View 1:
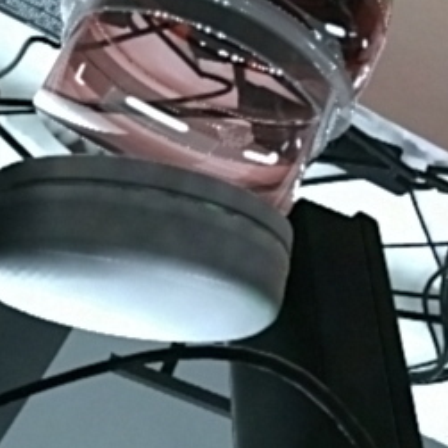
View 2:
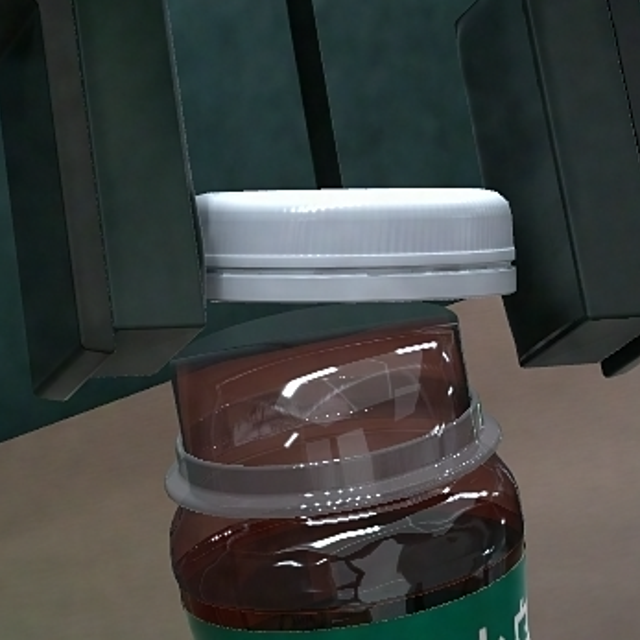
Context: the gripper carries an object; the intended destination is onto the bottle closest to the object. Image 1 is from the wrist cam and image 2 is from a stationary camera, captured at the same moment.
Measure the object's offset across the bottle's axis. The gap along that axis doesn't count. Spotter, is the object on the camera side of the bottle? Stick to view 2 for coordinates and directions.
Yes
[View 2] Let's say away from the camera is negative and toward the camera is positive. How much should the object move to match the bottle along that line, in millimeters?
-4 mm
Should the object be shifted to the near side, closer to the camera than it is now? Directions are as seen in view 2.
No
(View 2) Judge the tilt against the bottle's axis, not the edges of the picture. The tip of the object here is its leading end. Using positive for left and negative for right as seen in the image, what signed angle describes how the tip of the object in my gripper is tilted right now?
8°
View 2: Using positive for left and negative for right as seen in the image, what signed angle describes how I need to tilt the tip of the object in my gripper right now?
-8°
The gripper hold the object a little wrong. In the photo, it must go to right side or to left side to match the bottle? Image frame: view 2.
Left side
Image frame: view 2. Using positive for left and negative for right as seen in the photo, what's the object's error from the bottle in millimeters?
-5 mm
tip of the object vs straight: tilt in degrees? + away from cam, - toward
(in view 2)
-11°
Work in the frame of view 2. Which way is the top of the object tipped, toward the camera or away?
away
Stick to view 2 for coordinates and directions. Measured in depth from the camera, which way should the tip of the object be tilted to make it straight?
Away from the camera
